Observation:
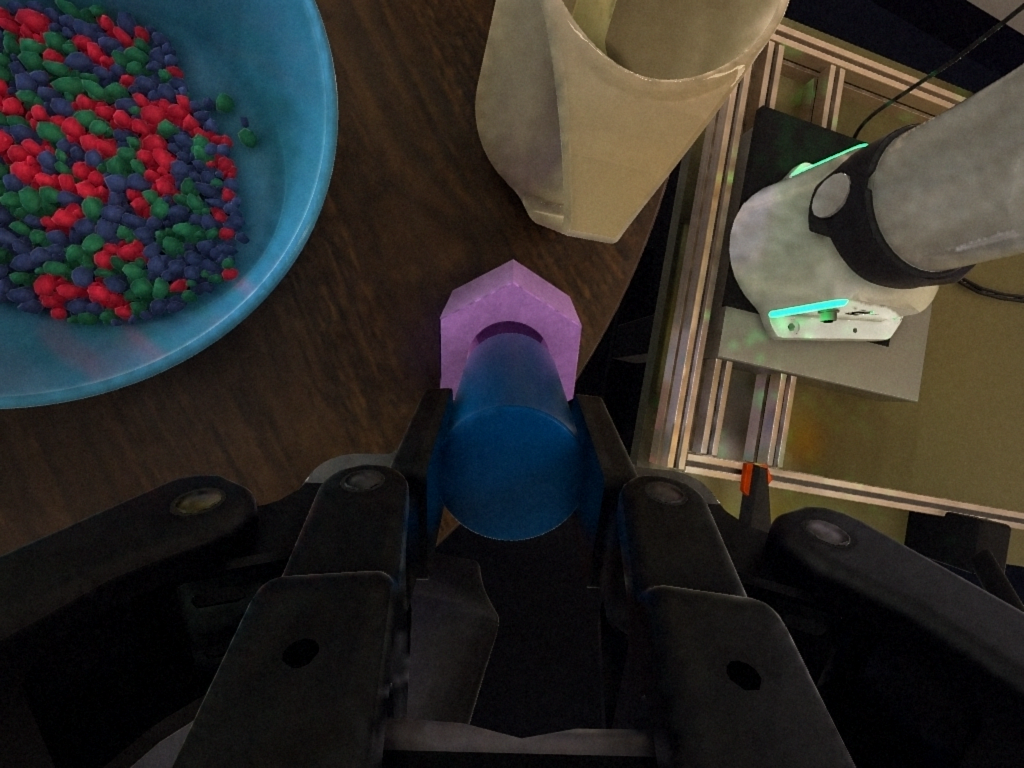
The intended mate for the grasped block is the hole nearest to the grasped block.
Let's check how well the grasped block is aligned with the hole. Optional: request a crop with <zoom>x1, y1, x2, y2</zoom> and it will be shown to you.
<zoom>360, 270, 710, 620</zoom>
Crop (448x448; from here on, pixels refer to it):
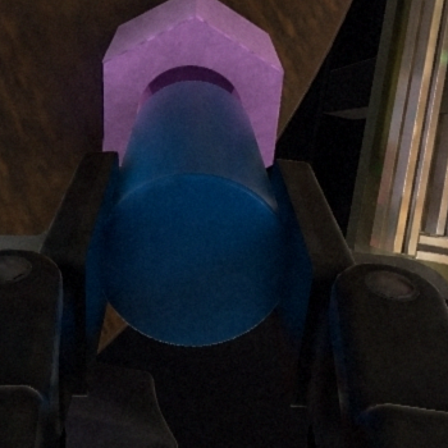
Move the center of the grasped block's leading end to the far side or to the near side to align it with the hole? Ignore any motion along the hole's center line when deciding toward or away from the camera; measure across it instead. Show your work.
Leading end at (192, 138), hole at (190, 116)
Gap along the axis ≈ 23.4 mm
Pushed straight in, it lands at (193, 103)
Its miss has a component of 12.9 px to the near side
Scale that way ≈ 3.33 px/mm
Offset = 12.9 / 3.33 = 3.9 mm
So: far side
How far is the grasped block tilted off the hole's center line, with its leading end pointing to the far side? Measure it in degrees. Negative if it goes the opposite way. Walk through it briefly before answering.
Leading end at (192, 138)
50 mm back along its center line: (193, 235)
If it were straight, that would be at (190, 263)
The difference has a component of 27.1 px to the near side
At about 5.01 px/mm, that's 27.1 / 5.01 = 5.4 mm
Its back end leans asin(5.4 / 50) = 6° that way, so its leading end points to the far side
So: +6
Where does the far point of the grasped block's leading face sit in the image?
(191, 194)
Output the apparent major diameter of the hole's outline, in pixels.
106 px
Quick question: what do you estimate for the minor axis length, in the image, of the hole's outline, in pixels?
98 px
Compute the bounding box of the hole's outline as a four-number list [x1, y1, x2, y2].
[137, 65, 243, 163]
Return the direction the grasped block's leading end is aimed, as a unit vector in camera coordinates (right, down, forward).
[-0.01, -0.33, 0.94]
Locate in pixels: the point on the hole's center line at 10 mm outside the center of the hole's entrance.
(190, 130)
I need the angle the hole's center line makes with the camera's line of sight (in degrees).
23 deg
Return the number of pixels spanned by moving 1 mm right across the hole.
3.6
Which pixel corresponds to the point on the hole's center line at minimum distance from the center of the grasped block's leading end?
(189, 153)
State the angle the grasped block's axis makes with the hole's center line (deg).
6 deg
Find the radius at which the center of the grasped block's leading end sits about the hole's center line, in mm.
3.9 mm
